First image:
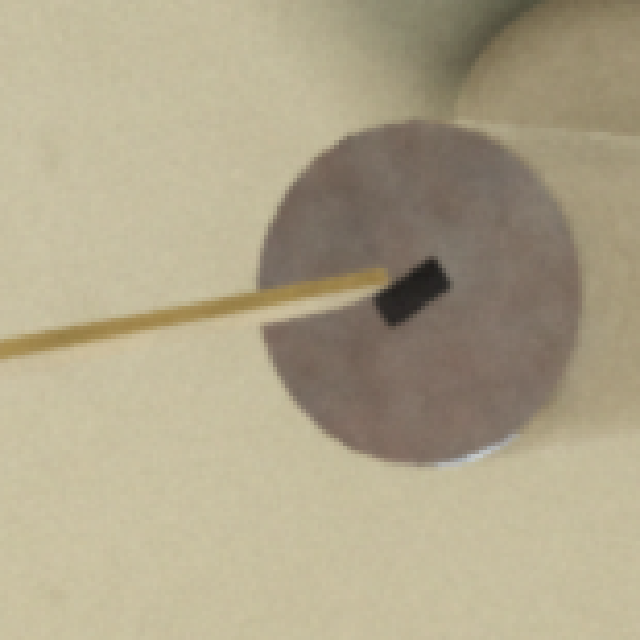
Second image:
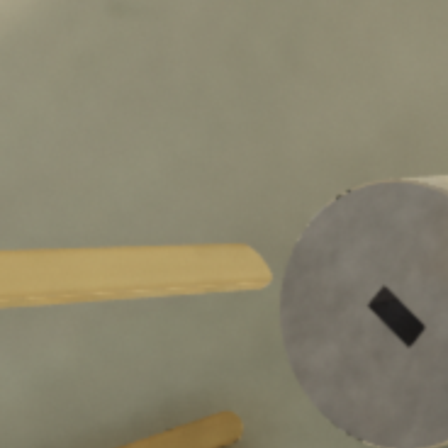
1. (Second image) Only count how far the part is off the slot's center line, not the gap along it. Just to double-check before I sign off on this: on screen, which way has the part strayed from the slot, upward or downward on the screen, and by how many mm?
Upward, 7.3 mm
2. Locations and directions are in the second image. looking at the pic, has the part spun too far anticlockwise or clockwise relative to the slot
clockwise
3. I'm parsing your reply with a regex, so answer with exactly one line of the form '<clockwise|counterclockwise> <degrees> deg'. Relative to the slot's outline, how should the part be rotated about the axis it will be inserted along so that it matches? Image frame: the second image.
counterclockwise 8 deg
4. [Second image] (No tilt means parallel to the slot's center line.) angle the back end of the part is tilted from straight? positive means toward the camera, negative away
+4°
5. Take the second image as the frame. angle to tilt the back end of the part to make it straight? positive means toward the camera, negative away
-4°
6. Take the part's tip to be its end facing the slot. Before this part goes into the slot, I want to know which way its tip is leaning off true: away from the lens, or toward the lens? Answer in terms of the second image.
Away from the lens
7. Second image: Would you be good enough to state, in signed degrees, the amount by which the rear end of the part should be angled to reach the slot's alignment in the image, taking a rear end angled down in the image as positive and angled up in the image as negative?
+2°
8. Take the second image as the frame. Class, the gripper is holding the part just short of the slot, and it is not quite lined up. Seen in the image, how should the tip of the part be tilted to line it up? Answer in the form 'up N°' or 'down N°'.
up 2°
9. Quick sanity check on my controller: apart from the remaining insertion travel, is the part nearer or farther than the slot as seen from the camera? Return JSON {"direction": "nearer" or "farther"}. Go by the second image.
{"direction": "farther"}
